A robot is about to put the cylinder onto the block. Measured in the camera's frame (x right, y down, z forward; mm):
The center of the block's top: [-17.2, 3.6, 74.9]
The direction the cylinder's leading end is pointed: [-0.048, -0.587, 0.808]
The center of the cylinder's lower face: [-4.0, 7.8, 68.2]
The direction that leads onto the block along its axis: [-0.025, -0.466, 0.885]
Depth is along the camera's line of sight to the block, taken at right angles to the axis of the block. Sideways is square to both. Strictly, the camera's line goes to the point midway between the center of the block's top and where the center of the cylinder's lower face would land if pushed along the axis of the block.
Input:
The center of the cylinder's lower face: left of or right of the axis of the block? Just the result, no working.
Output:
right
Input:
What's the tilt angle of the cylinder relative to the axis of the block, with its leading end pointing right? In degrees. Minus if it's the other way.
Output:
-3.2
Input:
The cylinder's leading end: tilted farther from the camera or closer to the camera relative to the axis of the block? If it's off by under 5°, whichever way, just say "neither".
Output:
closer
